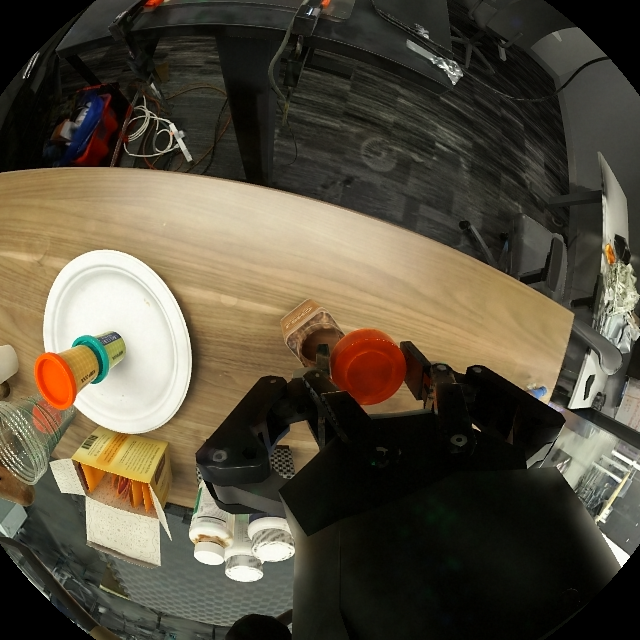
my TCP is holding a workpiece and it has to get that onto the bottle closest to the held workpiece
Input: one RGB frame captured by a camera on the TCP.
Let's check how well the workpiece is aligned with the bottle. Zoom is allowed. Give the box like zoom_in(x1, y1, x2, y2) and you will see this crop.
zoom_in(250, 260, 410, 420)
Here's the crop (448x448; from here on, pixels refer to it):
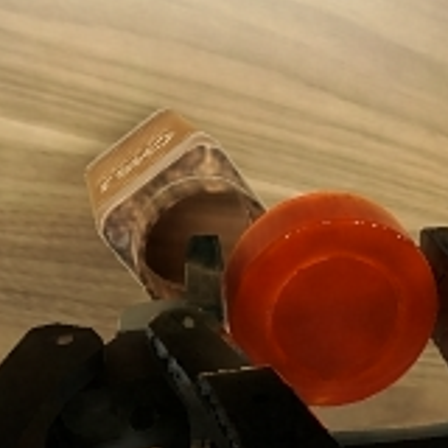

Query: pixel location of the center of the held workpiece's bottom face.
[323, 286]

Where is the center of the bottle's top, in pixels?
[209, 257]

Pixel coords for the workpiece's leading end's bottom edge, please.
[316, 372]

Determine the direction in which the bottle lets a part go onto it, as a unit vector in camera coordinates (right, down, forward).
[-0.19, -0.18, 0.97]

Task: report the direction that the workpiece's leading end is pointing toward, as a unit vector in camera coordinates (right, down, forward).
[-0.02, -0.27, 0.96]

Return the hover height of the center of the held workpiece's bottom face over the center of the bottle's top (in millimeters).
32.8 mm

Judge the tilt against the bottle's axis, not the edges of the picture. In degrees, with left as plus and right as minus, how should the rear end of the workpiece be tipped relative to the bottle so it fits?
-10°

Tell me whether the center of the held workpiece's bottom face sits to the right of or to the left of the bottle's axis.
right

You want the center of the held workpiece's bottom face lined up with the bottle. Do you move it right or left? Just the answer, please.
left

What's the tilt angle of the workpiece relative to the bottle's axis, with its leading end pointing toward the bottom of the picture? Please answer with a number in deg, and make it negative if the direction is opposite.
-5
